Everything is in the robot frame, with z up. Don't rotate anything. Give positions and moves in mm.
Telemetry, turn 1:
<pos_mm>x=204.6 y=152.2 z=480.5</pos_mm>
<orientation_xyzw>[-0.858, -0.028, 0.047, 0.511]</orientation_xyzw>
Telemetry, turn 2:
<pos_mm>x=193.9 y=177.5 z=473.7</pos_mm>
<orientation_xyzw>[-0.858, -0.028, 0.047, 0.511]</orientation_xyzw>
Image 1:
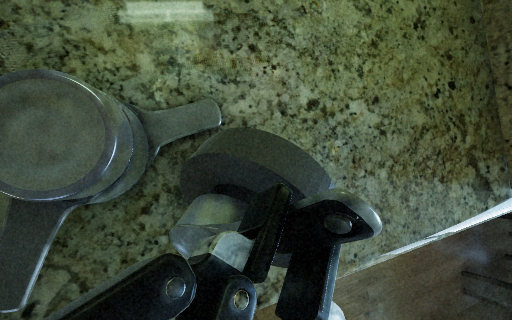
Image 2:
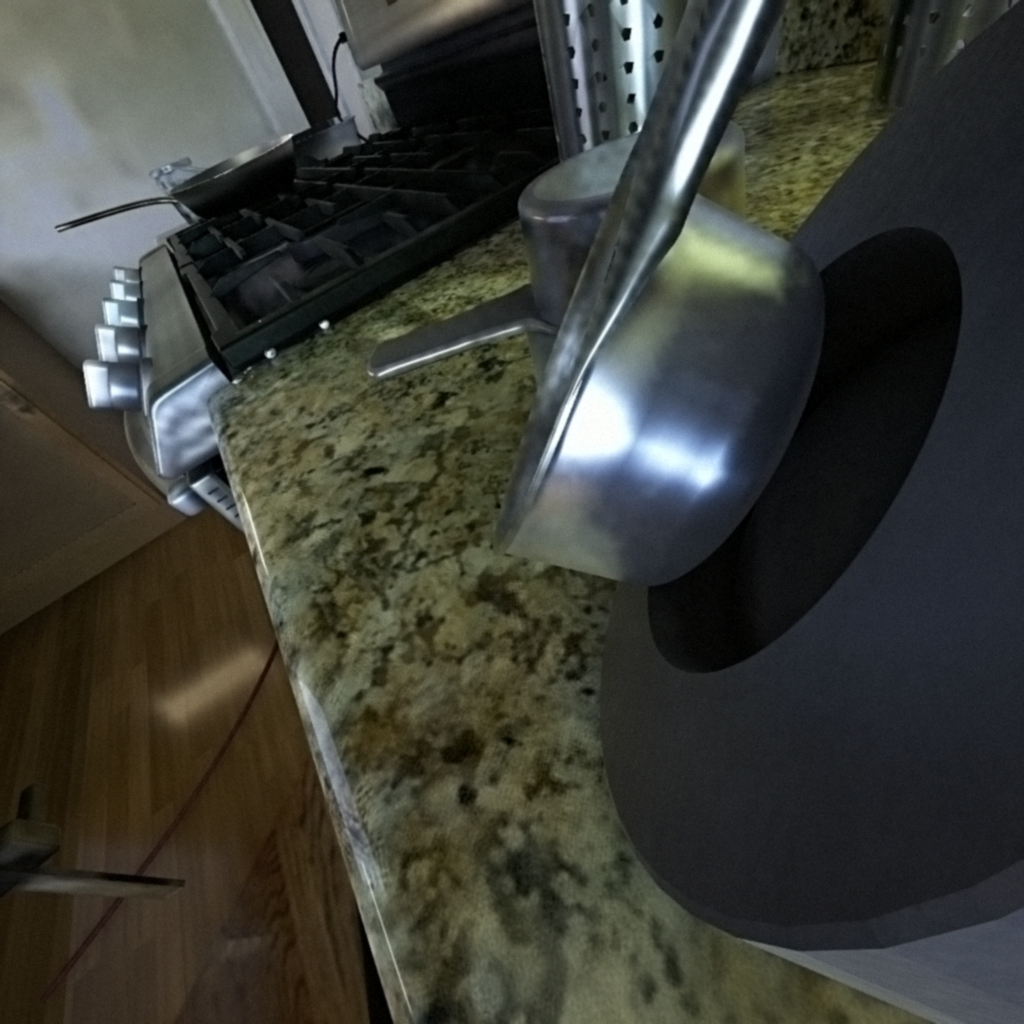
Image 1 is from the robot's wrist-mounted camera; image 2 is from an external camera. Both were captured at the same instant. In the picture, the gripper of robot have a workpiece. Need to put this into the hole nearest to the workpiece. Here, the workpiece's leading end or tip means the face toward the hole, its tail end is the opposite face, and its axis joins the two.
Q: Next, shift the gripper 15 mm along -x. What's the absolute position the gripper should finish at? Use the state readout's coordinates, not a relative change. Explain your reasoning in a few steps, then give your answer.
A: Now at x=193.9 y=177.5 z=473.7
Move by x=-15.0 y=0.0 z=0.0
x: 193.9 - 15.0 = 178.9
y: 177.5 + 0.0 = 177.5
z: 473.7 + 0.0 = 473.7
=> x=178.9 y=177.5 z=473.7

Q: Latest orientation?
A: [-0.858, -0.028, 0.047, 0.511]
